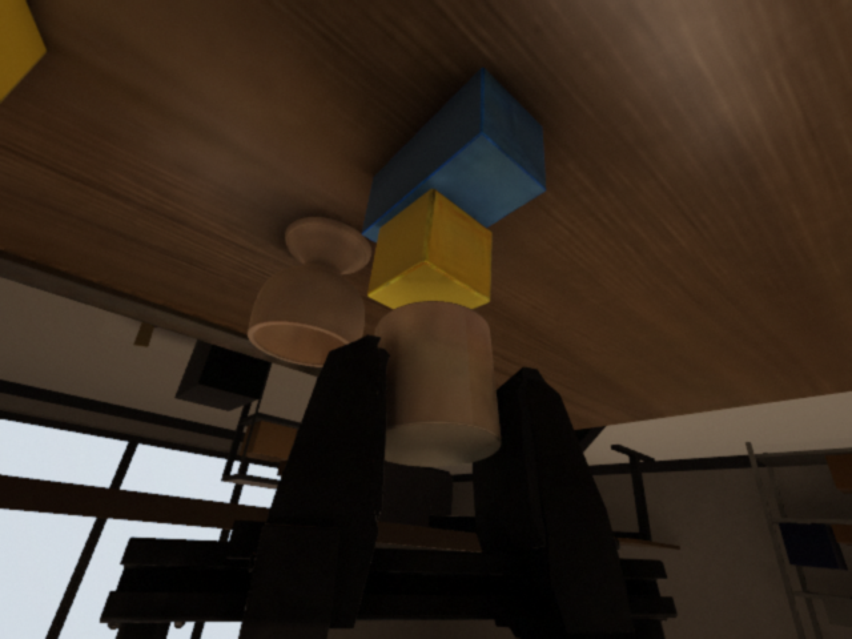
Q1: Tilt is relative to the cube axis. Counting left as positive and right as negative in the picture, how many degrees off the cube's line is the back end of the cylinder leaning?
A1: -5°
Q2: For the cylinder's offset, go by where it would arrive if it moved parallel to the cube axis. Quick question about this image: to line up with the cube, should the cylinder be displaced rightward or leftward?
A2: It should be displaced leftward.
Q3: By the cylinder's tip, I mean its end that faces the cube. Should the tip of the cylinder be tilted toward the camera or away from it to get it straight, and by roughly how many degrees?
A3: Toward the camera, 7°
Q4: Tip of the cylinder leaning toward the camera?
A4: No
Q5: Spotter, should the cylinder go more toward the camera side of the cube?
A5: No
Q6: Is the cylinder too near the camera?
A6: Yes
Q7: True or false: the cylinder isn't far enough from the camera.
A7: True
